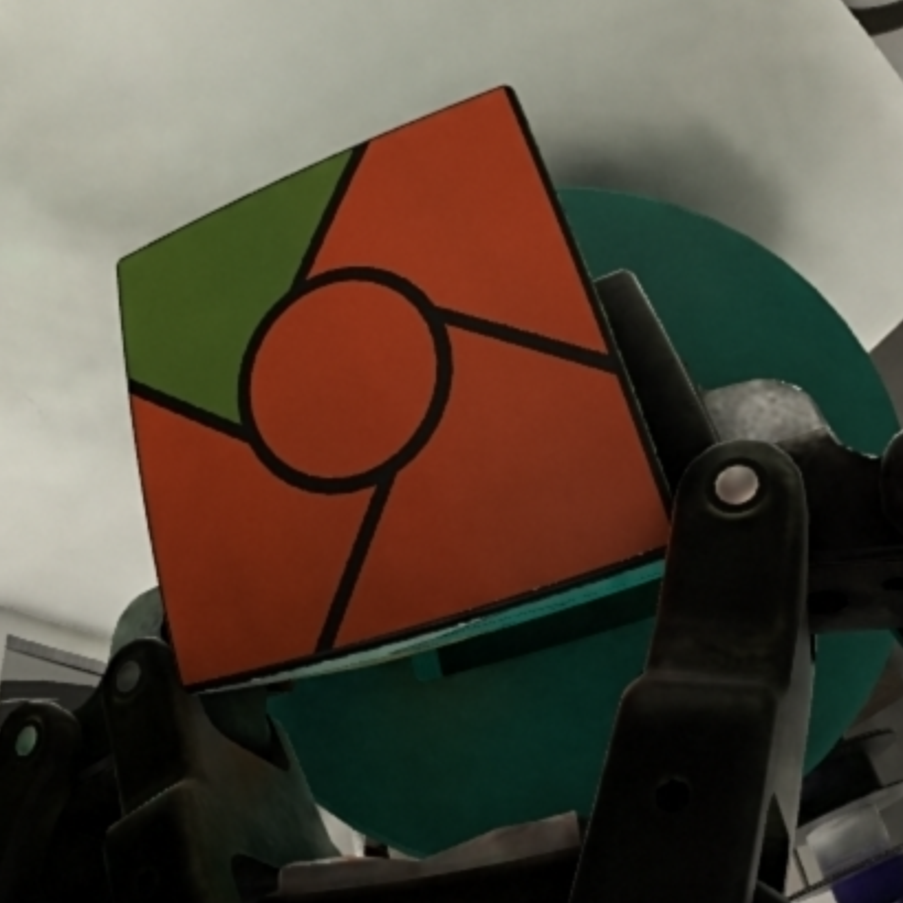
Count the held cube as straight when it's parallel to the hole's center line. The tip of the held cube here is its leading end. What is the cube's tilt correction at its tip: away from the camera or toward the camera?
The tip needs 10° toward the camera.
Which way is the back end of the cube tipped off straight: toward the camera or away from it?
The back end is tipped toward the camera.
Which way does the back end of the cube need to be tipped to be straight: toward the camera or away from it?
The back end needs to be tipped away from the camera.
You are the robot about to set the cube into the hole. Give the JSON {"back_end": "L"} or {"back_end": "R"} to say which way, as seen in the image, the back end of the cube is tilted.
{"back_end": "L"}
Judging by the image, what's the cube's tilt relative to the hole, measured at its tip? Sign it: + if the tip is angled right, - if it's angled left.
9°
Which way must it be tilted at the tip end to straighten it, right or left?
left
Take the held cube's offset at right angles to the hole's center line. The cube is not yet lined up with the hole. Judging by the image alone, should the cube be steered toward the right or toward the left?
Toward the right
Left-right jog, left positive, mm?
-11 mm
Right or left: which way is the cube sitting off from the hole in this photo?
left
